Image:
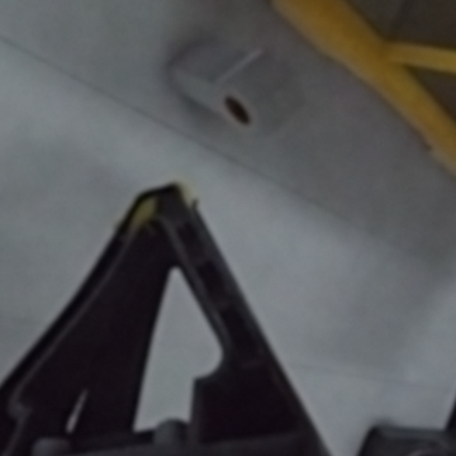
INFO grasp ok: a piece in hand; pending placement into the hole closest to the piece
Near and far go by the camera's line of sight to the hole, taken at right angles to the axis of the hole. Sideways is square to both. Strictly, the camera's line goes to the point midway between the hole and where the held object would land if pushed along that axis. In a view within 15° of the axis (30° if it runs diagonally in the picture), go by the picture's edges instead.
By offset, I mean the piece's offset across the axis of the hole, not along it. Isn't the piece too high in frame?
No
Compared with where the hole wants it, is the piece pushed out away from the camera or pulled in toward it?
Pulled in
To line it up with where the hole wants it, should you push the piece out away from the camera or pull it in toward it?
Push out
